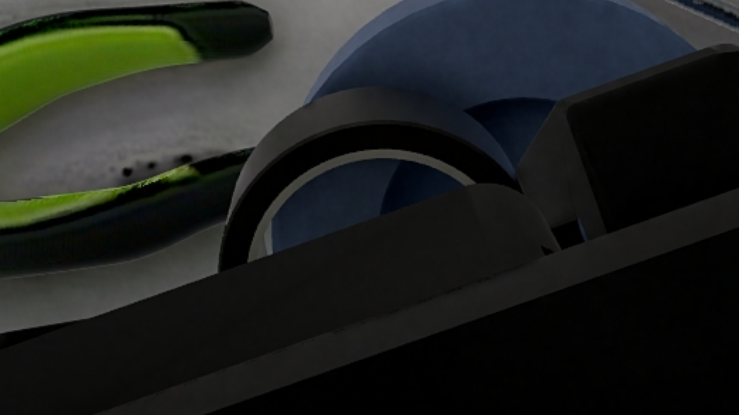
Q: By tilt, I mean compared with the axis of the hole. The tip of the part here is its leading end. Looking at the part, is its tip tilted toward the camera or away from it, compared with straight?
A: toward

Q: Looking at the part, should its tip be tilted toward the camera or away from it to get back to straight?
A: away

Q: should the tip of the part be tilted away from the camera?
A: yes

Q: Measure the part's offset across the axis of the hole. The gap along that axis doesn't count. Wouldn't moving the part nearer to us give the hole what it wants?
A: No

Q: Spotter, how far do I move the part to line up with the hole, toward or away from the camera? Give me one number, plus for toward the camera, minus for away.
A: -7 mm

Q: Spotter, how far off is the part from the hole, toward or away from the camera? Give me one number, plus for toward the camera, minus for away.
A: +7 mm

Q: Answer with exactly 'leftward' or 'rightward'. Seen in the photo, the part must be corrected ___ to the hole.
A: rightward

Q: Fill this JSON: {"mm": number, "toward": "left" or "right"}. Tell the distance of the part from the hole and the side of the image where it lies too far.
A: {"mm": 25, "toward": "left"}

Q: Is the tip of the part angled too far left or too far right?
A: Too far left
